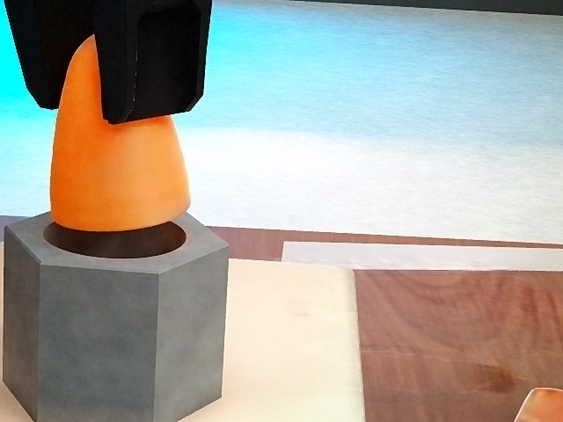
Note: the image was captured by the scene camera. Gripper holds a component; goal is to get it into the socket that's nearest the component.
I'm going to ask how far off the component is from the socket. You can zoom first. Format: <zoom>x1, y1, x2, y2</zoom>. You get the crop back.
<zoom>20, 40, 280, 300</zoom>
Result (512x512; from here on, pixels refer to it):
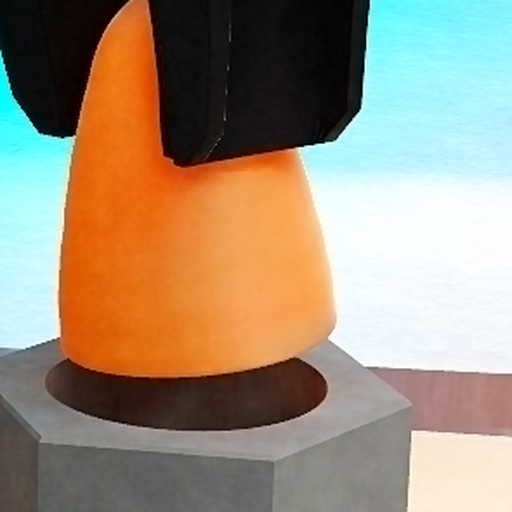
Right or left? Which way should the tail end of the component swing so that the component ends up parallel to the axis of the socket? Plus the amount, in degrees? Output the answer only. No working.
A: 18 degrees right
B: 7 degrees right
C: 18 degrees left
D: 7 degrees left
B
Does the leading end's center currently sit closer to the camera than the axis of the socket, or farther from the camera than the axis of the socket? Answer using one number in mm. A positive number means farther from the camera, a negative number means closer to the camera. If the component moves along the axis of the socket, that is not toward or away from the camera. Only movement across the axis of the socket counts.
-0.5
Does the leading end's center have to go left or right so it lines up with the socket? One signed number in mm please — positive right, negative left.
-1.4
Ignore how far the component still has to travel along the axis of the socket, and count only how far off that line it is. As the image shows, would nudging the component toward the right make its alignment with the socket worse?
Yes
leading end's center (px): [202, 336]
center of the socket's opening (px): [190, 382]
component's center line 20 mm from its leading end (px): [188, 189]
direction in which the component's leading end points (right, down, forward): [0.06, 0.95, 0.30]
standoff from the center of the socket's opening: 6.6 mm
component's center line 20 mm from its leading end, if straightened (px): [207, 189]
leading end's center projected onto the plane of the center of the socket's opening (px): [201, 384]
